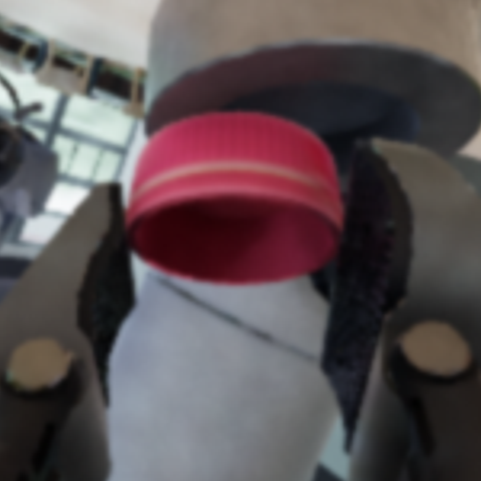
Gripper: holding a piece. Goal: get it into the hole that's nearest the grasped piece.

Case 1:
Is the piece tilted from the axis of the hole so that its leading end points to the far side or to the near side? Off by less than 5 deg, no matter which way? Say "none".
far side
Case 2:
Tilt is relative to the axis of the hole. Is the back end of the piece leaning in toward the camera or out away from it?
toward
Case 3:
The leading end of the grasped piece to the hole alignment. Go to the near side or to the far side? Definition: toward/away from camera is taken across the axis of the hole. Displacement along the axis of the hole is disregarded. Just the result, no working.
near side
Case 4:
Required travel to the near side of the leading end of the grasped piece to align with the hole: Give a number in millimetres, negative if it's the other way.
3
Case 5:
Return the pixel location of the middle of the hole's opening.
(309, 136)
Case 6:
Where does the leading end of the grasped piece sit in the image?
(234, 166)
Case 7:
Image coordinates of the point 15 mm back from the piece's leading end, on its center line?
(233, 232)
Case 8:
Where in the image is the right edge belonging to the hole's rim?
(418, 133)
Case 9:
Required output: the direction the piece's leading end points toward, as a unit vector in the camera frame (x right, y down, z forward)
[0.04, -0.88, 0.48]
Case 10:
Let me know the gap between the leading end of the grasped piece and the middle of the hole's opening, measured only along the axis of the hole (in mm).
5 mm
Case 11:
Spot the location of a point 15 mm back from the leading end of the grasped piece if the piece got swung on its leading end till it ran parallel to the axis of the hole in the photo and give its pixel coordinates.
(234, 236)
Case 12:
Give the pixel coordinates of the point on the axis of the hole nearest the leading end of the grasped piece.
(310, 158)
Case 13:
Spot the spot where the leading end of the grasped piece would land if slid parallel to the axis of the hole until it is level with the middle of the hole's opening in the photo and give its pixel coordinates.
(234, 144)
